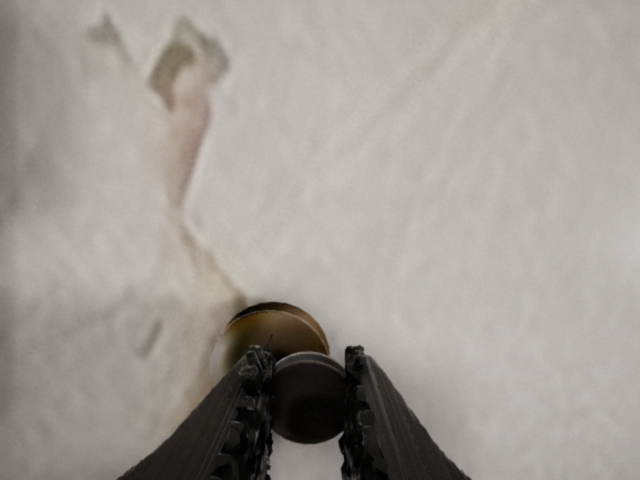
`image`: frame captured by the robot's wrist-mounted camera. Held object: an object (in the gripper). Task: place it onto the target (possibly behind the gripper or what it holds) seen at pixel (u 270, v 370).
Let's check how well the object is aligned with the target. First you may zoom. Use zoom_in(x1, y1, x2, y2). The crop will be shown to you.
zoom_in(100, 100, 480, 480)
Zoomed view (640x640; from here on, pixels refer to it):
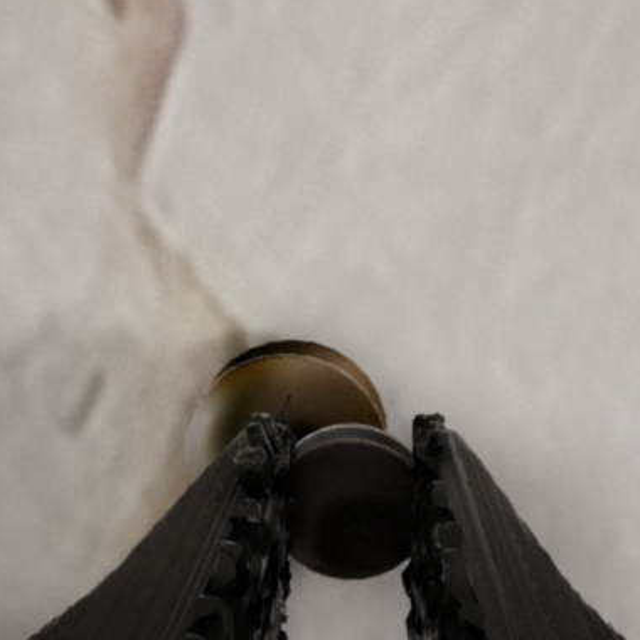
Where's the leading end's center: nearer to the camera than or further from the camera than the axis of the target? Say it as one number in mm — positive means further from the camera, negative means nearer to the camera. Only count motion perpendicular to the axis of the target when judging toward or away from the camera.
1.3
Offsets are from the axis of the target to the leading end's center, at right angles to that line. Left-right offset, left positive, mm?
-7.8 mm
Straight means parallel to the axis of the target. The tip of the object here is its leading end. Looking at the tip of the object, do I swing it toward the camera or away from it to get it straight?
Away
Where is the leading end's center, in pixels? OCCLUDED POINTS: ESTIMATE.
[350, 491]
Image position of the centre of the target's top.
[286, 456]
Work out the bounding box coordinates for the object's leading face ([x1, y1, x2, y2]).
[274, 422, 427, 557]
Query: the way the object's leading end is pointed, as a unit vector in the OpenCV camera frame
[0.01, -0.28, 0.96]
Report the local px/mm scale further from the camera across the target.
8.4
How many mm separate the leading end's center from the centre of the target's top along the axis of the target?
4.5 mm
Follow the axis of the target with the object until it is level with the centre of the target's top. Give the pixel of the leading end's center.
[351, 476]
